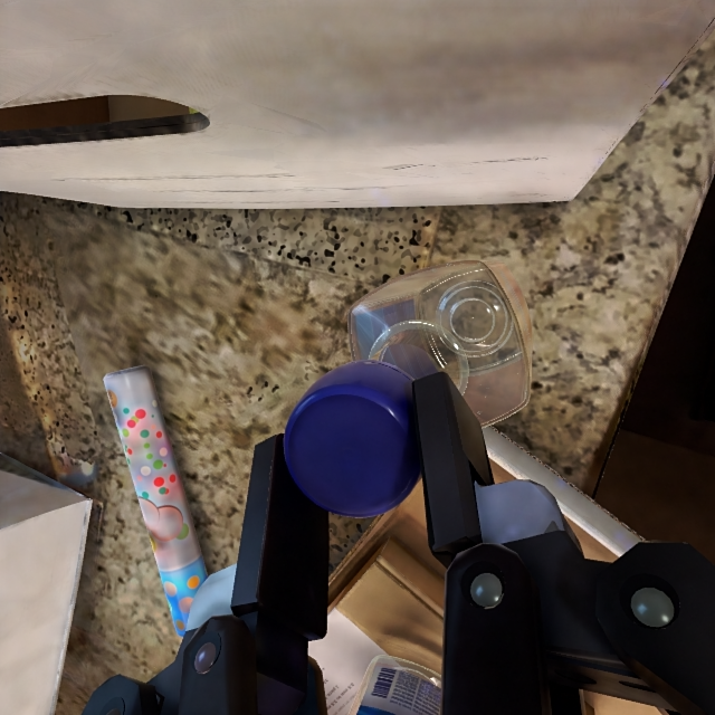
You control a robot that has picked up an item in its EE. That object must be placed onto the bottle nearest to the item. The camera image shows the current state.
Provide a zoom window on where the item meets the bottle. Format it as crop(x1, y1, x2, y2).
crop(300, 280, 520, 500)
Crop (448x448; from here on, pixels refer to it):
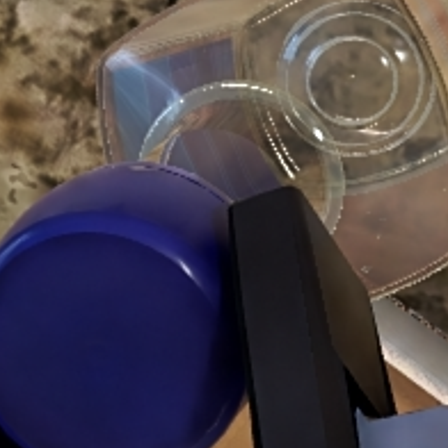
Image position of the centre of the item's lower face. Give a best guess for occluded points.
(145, 282)
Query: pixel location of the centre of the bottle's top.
(207, 210)
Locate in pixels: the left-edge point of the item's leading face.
(23, 274)
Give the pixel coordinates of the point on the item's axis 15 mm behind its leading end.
(114, 330)
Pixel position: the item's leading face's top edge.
(144, 158)
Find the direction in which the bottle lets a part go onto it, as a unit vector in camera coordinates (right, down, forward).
[0.32, -0.17, 0.93]
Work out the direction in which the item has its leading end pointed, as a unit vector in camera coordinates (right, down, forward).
[0.24, -0.22, 0.95]
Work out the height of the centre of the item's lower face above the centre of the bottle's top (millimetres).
23
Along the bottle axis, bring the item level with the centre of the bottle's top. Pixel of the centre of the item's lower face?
(195, 234)
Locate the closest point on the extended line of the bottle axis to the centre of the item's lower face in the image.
(159, 254)
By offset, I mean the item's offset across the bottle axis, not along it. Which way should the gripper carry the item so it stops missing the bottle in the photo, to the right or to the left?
It should carry it to the right.
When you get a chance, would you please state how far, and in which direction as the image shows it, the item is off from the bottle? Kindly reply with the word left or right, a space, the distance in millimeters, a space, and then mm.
left 2 mm
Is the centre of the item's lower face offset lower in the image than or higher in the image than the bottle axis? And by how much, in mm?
4 mm lower
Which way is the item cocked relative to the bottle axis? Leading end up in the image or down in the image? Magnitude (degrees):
2° up
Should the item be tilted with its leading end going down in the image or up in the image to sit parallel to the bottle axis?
down
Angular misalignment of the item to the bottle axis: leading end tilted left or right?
left
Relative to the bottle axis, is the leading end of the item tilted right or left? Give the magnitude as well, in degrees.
5° left
